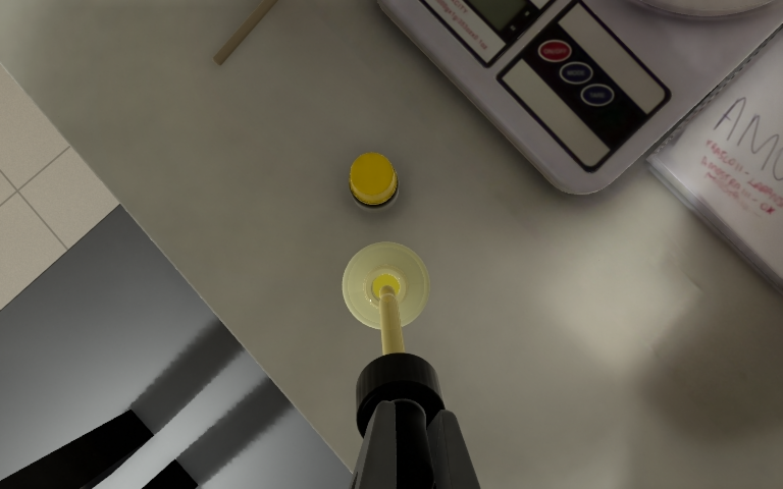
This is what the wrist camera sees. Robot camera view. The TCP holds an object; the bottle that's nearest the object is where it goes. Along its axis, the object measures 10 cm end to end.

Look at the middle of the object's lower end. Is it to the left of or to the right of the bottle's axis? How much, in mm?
right, 1 mm
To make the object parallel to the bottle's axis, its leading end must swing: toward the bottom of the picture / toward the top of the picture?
down
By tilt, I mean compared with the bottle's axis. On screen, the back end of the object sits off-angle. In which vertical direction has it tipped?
Down
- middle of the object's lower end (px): (386, 290)
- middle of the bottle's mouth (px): (385, 288)
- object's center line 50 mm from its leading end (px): (395, 364)
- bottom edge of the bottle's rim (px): (385, 302)
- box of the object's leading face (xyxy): [379, 283, 394, 296]
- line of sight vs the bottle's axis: 2°
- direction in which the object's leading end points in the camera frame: [-0.06, -0.36, 0.93]
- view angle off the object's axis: 26°
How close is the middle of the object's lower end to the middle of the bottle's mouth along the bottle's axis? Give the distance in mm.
Hard to tell from nearly end-on: roughly 0 to 18 mm. A look from the side would settle it.
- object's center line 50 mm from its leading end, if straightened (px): (385, 297)
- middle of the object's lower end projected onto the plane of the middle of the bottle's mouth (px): (387, 288)
